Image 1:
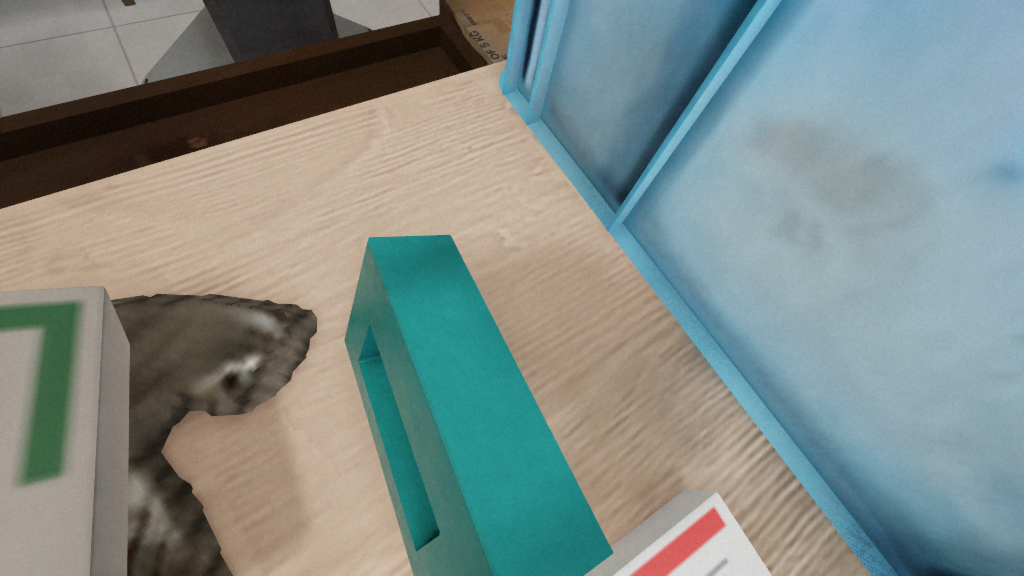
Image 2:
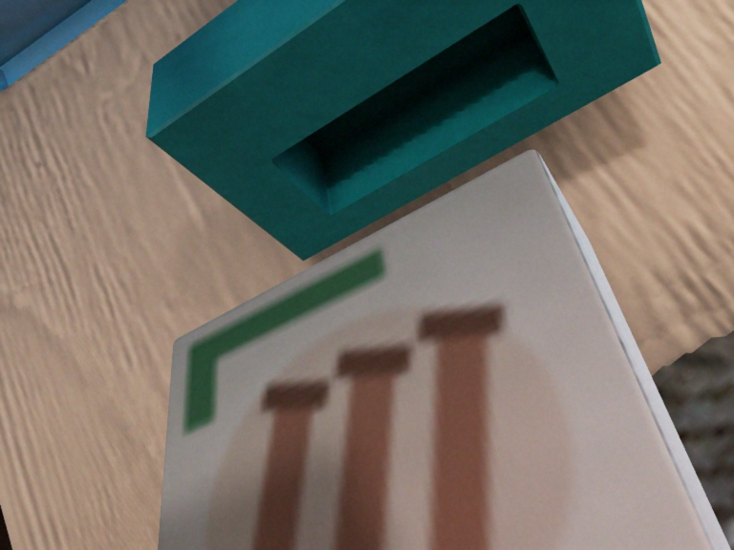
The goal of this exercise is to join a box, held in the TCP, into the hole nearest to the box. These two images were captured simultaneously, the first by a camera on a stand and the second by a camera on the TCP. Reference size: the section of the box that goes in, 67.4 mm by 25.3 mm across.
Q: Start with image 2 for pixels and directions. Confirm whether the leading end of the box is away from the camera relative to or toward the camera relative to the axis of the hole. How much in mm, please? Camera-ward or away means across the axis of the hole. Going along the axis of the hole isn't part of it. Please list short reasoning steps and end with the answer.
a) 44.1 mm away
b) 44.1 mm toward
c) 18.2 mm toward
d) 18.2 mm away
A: Image 2: leading end at (373, 289), hole at (412, 123)
Image 1: leading end at (115, 446), hole at (391, 431)
Let g be the gap along the axis, d the offset away from image 2's camera, and s the offset to the right in image 2
s ≈ -15.3 mm
In image 2 it looks 23.9 mm out along the axis: 0.64 g + 0.76 d + 0.06 s = 23.9
In image 1 it looks 52.6 mm out along the axis: 0.96 g + 0.28 d + 0.02 s = 52.6
Solving: g = 60.4 mm, d = -18.2 mm
=> c

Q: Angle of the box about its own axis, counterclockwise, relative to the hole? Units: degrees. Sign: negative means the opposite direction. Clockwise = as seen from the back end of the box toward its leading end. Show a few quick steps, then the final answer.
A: Across its leading end, its midline runs from (221, 366) to (564, 194)
Matched to the hole, that would run from (221, 366) to (564, 194)
So it's rolled about 0°
=> 0

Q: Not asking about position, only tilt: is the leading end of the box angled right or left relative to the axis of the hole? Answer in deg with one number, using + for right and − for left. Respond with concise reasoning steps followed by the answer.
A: Leading end at (373, 289)
30 mm back along its center line: (404, 461)
If it were straight, that would be at (406, 461)
The difference has a component of 1.5 px left
At about 7.25 px/mm, that's 1.5 / 7.25 = 0.2 mm
Its back end leans asin(0.2 / 30) = 0° that way
=> 0
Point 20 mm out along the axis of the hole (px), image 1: (325, 453)
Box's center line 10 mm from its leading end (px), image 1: (43, 463)
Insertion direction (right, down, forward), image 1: [0.80, -0.11, 0.59]
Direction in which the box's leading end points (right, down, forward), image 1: [0.80, -0.10, 0.59]
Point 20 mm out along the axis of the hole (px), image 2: (428, 179)
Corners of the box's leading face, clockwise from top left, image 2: (170, 339), (534, 143), (589, 237), (264, 389)
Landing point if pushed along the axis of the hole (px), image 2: (333, 77)
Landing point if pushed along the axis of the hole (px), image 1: (399, 377)
